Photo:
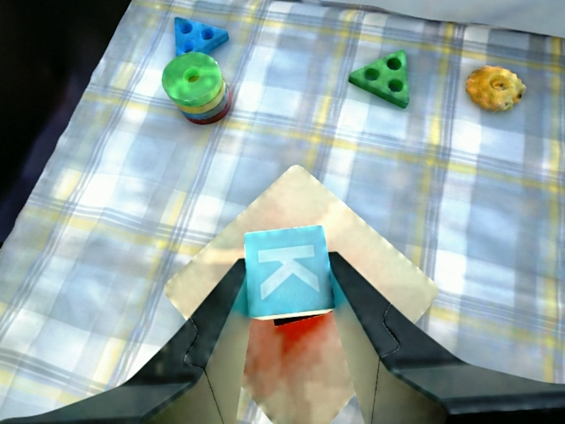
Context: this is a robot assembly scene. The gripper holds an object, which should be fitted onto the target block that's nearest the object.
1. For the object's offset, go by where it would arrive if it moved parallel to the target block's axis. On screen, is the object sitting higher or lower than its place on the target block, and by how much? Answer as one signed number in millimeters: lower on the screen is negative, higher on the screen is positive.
+1.3 mm
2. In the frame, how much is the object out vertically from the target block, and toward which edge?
1.3 mm, toward the top edge
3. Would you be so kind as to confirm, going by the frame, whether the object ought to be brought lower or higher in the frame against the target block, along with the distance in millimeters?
Lower, 1.3 mm
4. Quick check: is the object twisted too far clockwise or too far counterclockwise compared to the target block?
clockwise
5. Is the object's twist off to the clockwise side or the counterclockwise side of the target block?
clockwise
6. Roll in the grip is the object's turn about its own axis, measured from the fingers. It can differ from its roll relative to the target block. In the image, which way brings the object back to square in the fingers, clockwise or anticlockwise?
clockwise
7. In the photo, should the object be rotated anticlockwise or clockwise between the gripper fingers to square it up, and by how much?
It should be rotated 2° clockwise between the fingers.
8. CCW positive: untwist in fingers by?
-2°
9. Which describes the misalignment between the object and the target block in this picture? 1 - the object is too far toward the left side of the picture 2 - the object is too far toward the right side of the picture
1
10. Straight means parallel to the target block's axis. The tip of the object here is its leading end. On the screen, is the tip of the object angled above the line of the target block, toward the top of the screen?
No
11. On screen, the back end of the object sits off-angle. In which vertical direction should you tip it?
Down
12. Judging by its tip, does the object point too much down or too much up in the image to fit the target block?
down
